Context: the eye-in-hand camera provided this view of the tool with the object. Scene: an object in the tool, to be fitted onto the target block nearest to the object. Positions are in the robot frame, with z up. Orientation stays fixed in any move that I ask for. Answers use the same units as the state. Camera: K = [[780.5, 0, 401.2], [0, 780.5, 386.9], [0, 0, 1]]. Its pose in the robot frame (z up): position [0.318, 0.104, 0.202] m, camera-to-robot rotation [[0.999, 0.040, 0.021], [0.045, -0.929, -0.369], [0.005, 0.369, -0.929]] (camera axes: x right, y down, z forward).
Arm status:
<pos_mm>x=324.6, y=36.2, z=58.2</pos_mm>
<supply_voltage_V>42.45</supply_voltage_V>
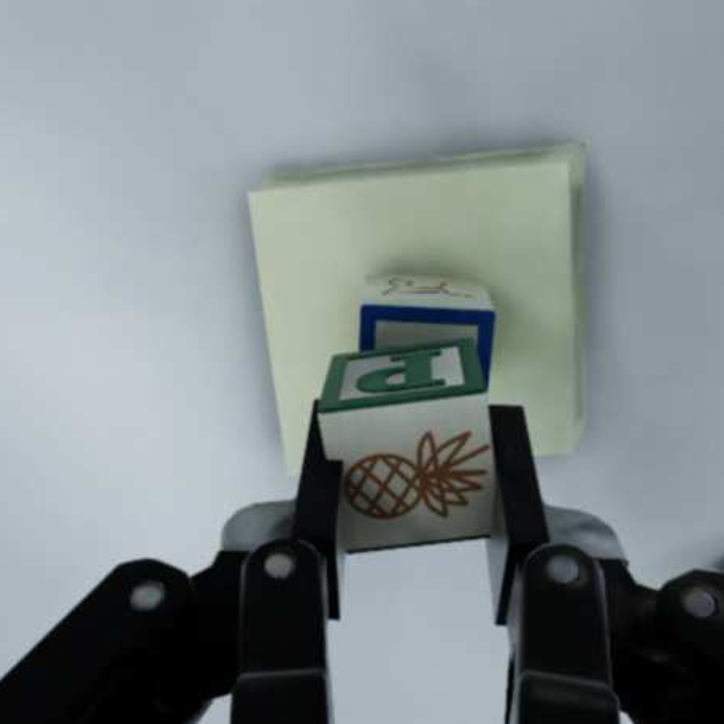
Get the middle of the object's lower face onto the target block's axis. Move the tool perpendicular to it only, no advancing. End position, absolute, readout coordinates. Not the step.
x=327.3, y=41.4, z=58.2

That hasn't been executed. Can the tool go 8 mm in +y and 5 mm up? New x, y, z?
x=324.6, y=44.2, z=63.2
